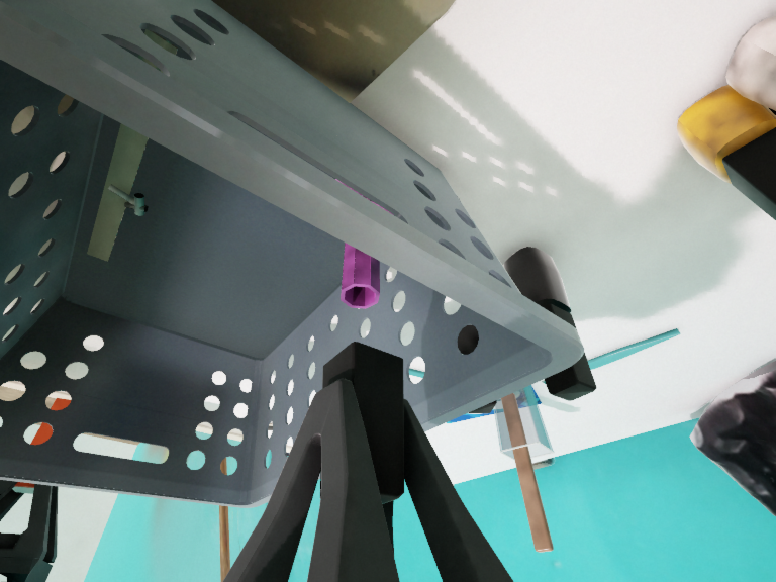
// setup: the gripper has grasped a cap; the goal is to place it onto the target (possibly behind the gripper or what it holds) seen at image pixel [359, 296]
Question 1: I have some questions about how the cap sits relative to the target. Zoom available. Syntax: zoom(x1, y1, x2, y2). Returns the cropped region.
zoom(270, 230, 500, 460)
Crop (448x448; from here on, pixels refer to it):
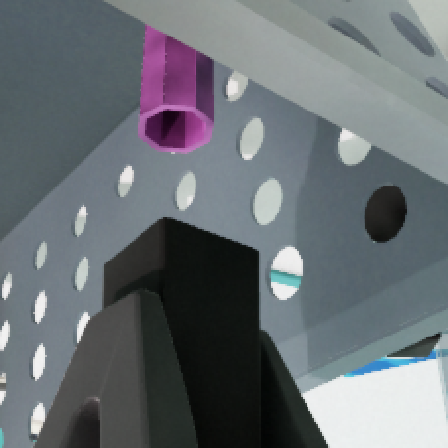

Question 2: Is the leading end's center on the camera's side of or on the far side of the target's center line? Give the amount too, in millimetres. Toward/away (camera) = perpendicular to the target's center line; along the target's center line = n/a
0.1 mm to the far side

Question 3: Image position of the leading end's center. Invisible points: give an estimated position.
(180, 259)

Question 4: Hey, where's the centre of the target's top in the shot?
(175, 129)

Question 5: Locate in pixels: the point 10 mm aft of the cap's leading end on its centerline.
(180, 315)

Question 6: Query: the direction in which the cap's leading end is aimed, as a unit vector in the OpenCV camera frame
[-0.04, -0.76, 0.64]

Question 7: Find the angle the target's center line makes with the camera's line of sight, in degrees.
51

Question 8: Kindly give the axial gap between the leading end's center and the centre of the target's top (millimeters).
27.9

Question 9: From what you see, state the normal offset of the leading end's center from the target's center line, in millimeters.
1.7
